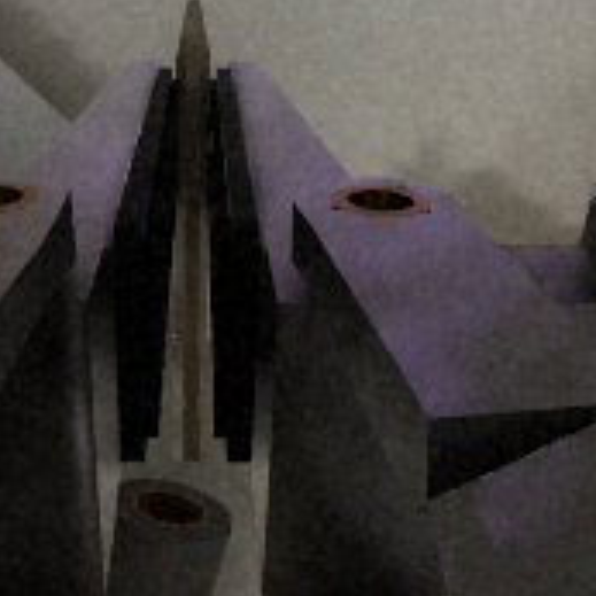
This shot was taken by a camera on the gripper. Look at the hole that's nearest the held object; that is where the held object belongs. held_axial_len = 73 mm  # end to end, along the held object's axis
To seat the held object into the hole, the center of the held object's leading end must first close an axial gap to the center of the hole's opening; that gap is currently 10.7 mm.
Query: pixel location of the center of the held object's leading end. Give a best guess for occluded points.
(191, 455)
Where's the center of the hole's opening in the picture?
(169, 507)
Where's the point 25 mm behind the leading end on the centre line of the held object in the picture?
(191, 308)
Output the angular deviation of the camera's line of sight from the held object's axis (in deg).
66.0
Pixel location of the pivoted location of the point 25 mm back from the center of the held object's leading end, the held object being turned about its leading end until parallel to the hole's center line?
(227, 312)
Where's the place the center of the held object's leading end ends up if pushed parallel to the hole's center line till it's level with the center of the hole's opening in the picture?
(176, 511)
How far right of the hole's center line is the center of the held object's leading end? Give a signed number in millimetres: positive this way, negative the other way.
1.2
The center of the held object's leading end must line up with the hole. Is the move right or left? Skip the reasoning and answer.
left
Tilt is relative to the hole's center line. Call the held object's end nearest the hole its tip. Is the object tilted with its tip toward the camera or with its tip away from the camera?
It's tilted 2.1° with its tip away from the camera.
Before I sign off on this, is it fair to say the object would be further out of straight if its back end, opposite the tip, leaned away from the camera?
No
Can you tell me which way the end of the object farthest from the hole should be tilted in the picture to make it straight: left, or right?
Right
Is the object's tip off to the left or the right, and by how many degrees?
The right, 12.9°
